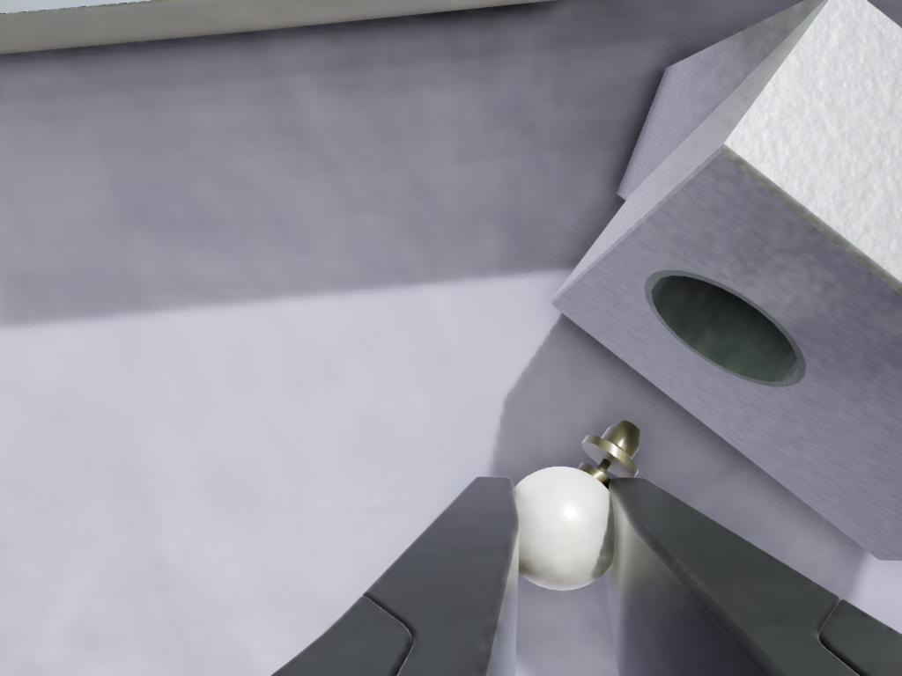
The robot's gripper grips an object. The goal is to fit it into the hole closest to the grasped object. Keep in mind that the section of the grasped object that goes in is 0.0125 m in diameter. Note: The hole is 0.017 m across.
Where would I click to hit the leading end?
[632, 425]

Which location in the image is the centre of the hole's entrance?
[721, 330]

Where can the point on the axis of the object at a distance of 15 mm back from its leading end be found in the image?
[555, 535]

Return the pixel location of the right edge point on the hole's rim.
[793, 376]

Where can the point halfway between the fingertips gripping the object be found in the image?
[547, 522]

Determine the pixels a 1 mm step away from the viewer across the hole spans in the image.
4.0

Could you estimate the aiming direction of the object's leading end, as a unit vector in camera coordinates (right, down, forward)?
[0.60, -0.76, 0.27]

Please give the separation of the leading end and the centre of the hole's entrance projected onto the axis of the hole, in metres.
0.0112

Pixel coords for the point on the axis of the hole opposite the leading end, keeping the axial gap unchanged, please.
[664, 413]

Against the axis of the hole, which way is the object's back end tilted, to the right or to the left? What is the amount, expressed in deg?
0 degrees

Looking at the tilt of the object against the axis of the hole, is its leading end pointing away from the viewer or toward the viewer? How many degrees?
1 degree away

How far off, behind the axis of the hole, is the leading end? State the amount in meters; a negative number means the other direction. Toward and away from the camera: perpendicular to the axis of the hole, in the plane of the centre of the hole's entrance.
0.0095

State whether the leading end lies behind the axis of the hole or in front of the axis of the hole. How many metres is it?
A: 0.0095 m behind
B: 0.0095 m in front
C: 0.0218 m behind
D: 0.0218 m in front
A
